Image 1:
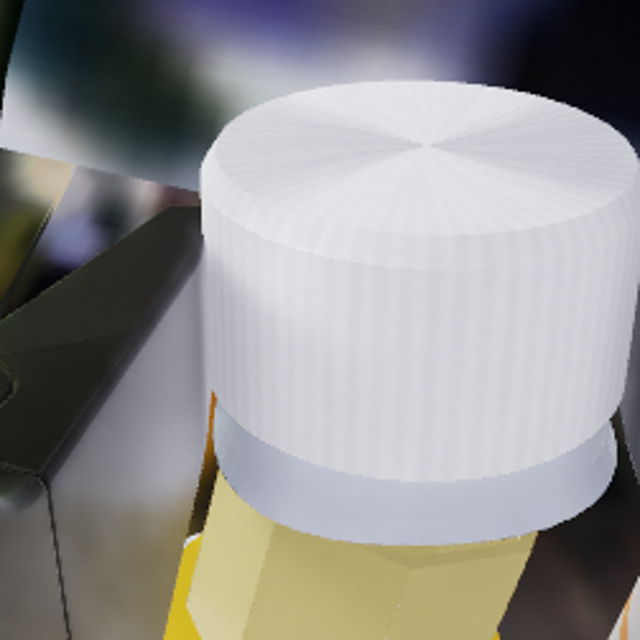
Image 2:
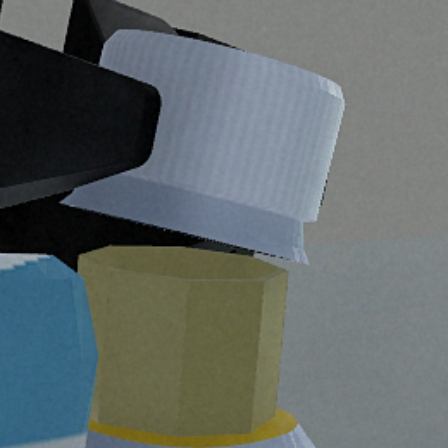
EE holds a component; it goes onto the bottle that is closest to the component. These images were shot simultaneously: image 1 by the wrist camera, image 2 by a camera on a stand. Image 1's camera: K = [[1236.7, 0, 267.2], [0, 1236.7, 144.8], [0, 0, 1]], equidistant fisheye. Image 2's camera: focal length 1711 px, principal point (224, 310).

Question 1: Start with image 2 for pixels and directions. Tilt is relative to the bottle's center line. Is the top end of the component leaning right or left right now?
Right

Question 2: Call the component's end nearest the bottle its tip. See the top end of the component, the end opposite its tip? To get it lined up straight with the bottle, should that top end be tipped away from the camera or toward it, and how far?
Toward the camera, 8.8 degrees.

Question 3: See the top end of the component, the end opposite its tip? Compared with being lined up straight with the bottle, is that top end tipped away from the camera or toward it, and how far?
Away from the camera, 8.8 degrees.
